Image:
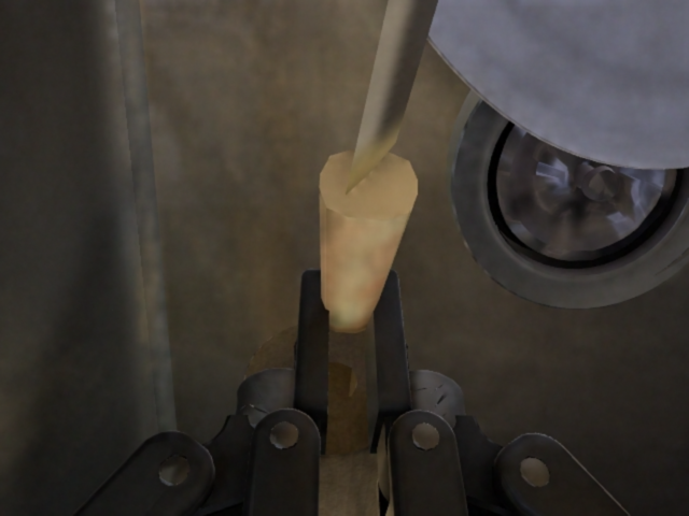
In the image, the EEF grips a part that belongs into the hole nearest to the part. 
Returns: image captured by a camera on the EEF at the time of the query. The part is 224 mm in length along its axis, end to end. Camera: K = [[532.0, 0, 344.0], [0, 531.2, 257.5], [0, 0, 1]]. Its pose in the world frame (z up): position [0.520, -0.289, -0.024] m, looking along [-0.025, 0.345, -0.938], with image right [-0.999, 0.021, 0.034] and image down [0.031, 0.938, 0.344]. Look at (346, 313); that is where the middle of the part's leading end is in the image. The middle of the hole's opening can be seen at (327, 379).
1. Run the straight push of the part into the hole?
Not yet. Swing the part's rear end 31.1° farther from the camera, pivoting on its leading end. Shift the part 3.7 mm left and 7.6 mm closer to the camera. Then push it straight in.
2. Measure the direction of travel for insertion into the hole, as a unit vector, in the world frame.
[0.07, 0.94, -0.33]
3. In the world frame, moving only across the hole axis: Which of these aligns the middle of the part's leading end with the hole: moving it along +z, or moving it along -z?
+z
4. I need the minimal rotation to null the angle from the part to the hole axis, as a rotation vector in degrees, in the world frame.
[31, -2, 0]
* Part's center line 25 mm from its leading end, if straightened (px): (354, 235)
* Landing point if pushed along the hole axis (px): (342, 358)
